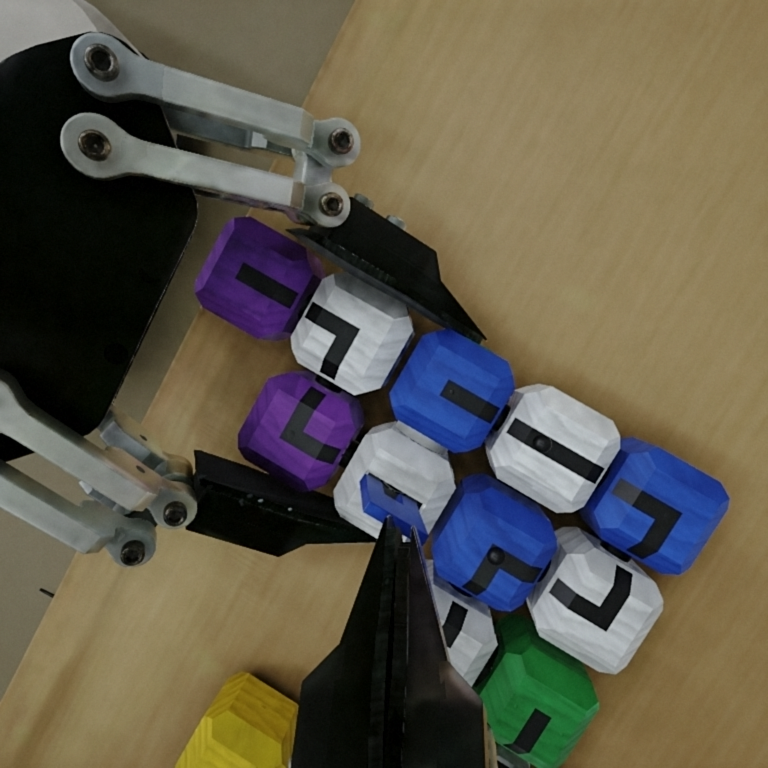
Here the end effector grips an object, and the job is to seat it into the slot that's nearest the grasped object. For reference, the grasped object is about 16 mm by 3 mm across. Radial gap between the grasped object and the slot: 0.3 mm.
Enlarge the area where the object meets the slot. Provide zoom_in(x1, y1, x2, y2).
zoom_in(320, 430, 440, 550)
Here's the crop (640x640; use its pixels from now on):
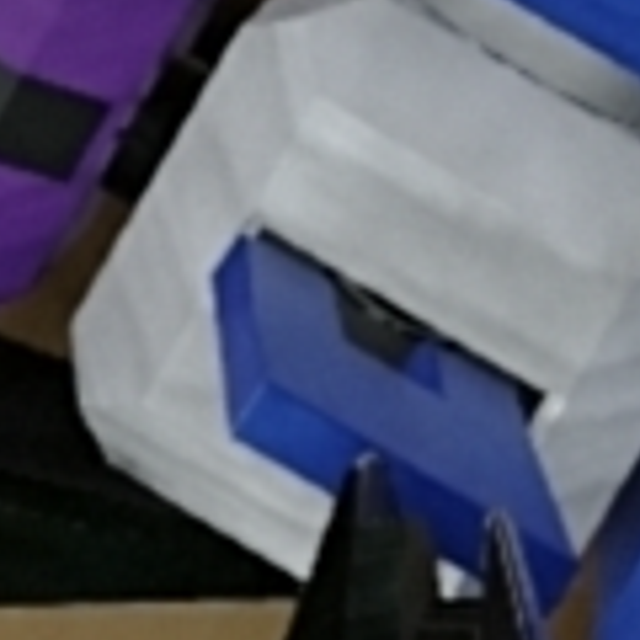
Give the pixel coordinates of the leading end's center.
(357, 315)
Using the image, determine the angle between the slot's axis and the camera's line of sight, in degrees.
15 deg
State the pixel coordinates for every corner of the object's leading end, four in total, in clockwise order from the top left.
(239, 220), (497, 373), (474, 408), (216, 256)
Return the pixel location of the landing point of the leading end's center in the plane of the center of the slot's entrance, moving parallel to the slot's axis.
(365, 293)
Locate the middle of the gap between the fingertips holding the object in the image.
(440, 463)
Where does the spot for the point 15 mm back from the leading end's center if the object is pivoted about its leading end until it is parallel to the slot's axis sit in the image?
(327, 397)
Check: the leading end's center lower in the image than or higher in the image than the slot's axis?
higher
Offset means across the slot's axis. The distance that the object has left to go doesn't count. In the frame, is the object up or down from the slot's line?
It's up from the line in the frame.
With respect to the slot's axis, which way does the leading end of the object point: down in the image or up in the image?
up
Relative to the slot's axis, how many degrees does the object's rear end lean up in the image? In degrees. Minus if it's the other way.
-6
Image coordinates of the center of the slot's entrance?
(384, 342)
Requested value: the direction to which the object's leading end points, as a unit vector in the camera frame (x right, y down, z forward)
[-0.08, -0.15, 0.98]
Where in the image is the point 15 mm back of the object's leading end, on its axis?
(388, 434)
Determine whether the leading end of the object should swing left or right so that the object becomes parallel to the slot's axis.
right
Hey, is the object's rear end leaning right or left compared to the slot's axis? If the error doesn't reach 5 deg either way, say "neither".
right
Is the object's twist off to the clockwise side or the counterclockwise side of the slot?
clockwise
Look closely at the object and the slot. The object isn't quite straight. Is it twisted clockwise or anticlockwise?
clockwise
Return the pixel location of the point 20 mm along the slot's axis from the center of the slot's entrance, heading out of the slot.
(348, 457)
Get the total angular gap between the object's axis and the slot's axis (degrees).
12 deg
